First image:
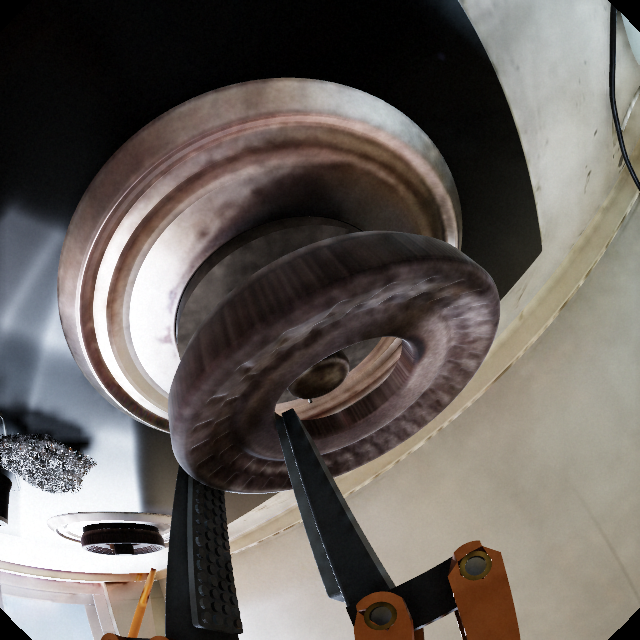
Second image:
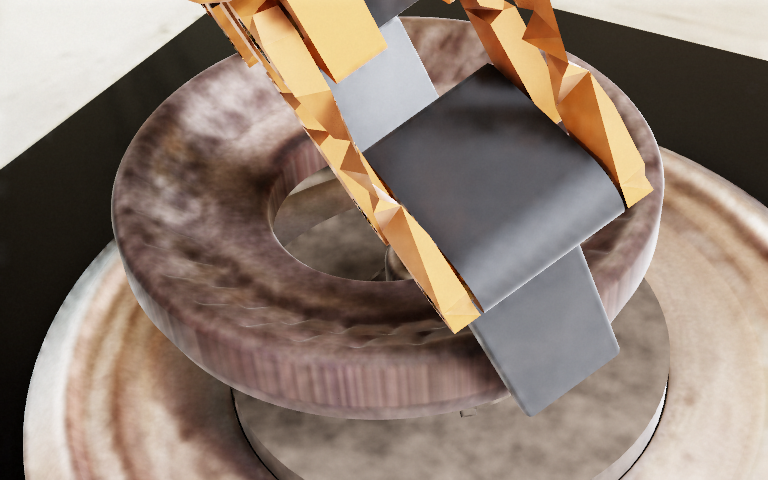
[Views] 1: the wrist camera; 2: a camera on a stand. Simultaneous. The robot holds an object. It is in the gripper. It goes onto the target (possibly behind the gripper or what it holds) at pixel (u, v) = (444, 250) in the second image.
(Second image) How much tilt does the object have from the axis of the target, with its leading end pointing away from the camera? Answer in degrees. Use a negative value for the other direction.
1
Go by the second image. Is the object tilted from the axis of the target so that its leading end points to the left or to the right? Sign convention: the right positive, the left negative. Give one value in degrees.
0
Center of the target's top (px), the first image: (321, 381)
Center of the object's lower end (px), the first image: (339, 377)
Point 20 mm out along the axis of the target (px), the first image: (342, 420)
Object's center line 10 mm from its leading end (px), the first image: (351, 398)
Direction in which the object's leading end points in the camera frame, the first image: [-0.39, -0.63, 0.67]
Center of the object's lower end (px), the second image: (389, 223)
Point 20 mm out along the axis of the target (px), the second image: (442, 184)
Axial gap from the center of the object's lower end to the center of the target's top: 8.8 mm
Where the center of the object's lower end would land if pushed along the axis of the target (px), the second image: (391, 251)
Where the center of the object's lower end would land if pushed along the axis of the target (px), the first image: (329, 360)
